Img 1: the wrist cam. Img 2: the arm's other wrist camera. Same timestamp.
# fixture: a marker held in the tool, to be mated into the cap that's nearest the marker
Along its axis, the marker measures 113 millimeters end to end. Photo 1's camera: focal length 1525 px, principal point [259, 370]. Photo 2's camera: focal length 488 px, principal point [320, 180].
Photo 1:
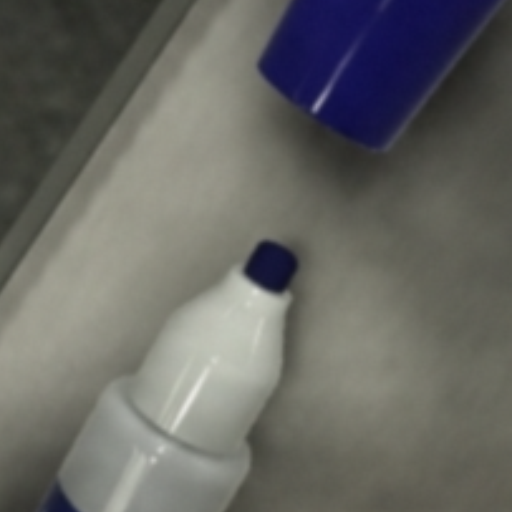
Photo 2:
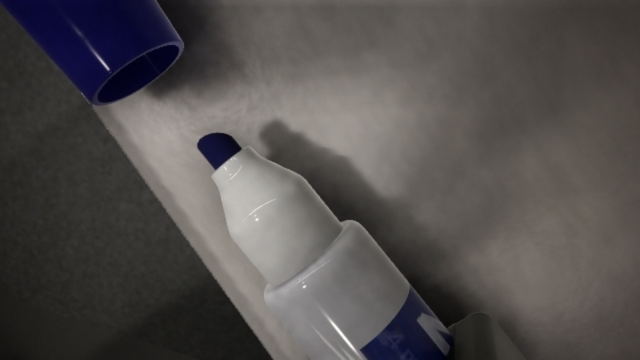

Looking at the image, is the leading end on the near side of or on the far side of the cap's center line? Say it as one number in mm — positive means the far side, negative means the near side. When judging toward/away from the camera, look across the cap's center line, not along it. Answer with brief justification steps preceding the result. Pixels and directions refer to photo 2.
Photo 2: leading end at [204, 136], cap at [139, 74]
Photo 1: leading end at [284, 244], cap at [321, 107]
Let g be the gap along the axis, d the offset away from photo 2's camera, and s the offset to the right in photo 2
s ≈ 1.9 mm
In photo 2 it looks 11.2 mm out along the axis: 0.96 g + 0.27 d = 11.2
In photo 1 it looks 4.4 mm across the axis (right is positive): -0.58 d + 0.81 s = 4.4
Solving: g = 13.1 mm, d = -4.9 mm
So: -4.9

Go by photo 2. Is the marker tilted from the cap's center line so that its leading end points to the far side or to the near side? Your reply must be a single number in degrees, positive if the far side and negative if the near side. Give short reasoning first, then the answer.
If it were straight, the marker would be seen about 84° from end-on
It's seen about 81° from end-on
Its back end leans 84 - 81 = 3° to the near side, so its leading end points to the far side
So: 3

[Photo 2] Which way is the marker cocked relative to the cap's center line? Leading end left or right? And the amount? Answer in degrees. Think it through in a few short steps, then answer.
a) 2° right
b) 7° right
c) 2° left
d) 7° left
Leading end at [204, 136]
30 mm back along its center line: [341, 304]
If it were straight, that would be at [333, 306]
The difference has a component of 7.7 px right
At about 7.13 px/mm, that's 7.7 / 7.13 = 1.1 mm
Its back end leans asin(1.1 / 30) = 2° that way, so its leading end points left
So: c

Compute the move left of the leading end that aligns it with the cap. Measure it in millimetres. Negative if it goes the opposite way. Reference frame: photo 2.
1.9
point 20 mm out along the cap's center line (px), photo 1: [215, 270]
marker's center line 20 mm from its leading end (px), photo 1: [190, 406]
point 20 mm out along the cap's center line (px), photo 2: [225, 186]
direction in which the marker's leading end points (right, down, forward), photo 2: [-0.63, -0.78, -0.06]
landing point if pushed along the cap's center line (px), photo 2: [145, 58]
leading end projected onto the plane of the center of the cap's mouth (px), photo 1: [356, 136]

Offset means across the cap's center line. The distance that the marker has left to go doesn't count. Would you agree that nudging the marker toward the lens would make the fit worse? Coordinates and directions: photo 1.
Yes

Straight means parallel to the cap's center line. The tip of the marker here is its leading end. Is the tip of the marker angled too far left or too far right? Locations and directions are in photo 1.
Too far left

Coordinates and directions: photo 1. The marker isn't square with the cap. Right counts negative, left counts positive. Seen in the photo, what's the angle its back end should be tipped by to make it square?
3°
